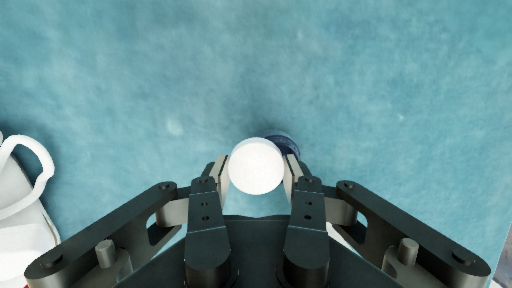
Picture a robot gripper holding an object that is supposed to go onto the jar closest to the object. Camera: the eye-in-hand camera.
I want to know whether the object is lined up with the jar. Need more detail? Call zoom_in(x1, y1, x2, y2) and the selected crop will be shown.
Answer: zoom_in(170, 60, 340, 230)
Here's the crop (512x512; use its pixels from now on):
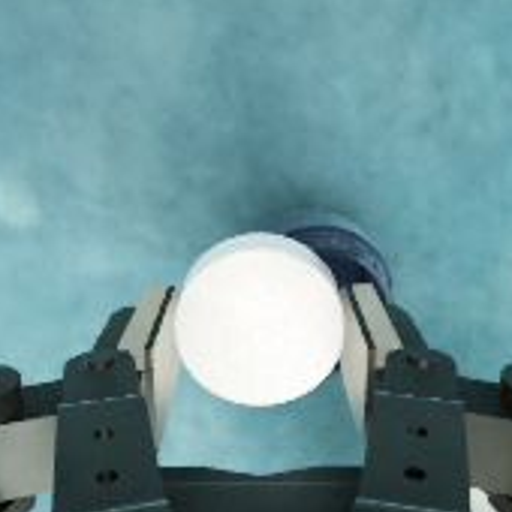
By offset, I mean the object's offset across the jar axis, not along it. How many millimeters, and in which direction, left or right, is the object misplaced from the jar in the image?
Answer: 15 mm, left
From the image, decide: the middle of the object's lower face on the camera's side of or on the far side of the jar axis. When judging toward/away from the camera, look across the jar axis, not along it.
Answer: Camera's side
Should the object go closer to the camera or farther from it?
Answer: Farther
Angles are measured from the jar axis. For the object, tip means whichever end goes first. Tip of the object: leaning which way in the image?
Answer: Right
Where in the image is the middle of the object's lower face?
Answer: x=259, y=310
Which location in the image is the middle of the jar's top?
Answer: x=324, y=315
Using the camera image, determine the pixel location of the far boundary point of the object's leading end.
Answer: x=282, y=378
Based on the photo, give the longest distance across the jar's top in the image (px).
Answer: 142 px
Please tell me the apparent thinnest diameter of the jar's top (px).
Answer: 128 px
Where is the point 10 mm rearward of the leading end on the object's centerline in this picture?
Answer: x=259, y=327
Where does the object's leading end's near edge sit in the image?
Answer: x=235, y=236
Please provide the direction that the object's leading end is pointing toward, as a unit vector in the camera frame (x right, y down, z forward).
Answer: [0.00, -0.31, 0.95]
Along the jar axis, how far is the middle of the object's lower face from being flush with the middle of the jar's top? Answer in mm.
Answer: 2 mm
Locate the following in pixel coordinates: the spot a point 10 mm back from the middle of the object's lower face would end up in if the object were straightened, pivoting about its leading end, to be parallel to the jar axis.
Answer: x=263, y=326
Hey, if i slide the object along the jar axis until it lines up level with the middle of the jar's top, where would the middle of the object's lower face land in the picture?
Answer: x=259, y=306
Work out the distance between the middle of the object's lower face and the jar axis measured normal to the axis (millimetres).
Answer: 17 mm
